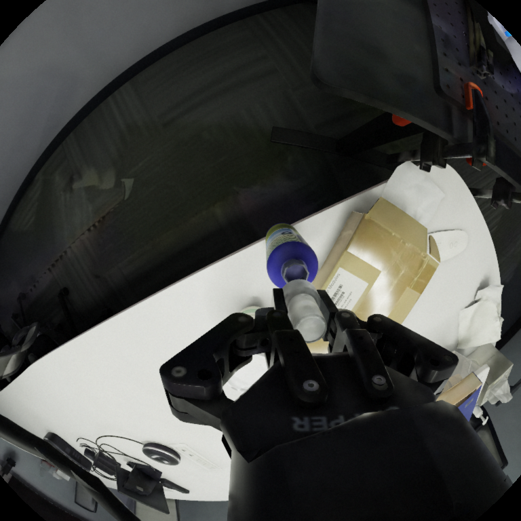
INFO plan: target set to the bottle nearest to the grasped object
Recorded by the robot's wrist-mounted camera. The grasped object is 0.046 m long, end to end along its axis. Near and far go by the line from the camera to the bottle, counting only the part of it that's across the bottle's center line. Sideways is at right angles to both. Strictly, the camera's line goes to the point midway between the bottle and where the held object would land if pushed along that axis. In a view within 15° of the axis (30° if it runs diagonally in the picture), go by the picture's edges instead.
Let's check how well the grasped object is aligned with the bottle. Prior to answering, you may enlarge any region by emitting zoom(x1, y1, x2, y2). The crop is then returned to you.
zoom(250, 240, 350, 340)
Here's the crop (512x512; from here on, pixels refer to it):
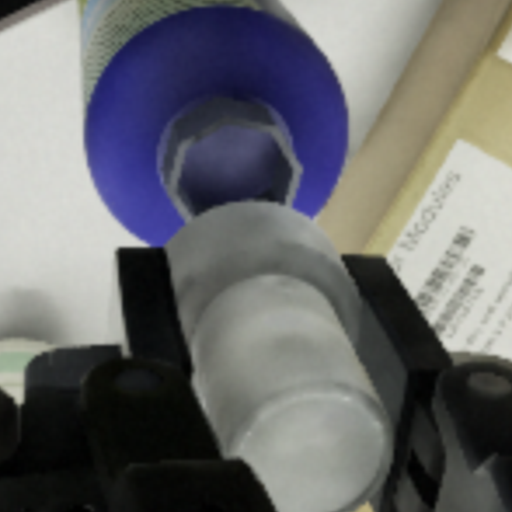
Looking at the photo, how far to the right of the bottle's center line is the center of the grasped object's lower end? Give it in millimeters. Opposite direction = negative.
-4
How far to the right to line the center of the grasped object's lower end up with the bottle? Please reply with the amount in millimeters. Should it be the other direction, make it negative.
4
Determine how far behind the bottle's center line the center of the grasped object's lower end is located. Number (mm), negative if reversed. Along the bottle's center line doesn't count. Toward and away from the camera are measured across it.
3
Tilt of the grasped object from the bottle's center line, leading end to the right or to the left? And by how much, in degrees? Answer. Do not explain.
2° left
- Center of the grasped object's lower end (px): [246, 294]
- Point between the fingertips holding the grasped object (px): [243, 309]
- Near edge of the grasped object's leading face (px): [213, 206]
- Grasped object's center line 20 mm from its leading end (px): [271, 356]
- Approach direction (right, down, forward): [0.00, -0.30, 0.96]
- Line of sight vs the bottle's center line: 23°
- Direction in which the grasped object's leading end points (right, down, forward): [-0.01, -0.25, 0.97]
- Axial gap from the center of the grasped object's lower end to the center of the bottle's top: 35 mm
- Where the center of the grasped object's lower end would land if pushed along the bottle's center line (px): [215, 203]
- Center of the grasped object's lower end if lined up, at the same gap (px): [269, 269]
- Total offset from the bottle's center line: 5 mm
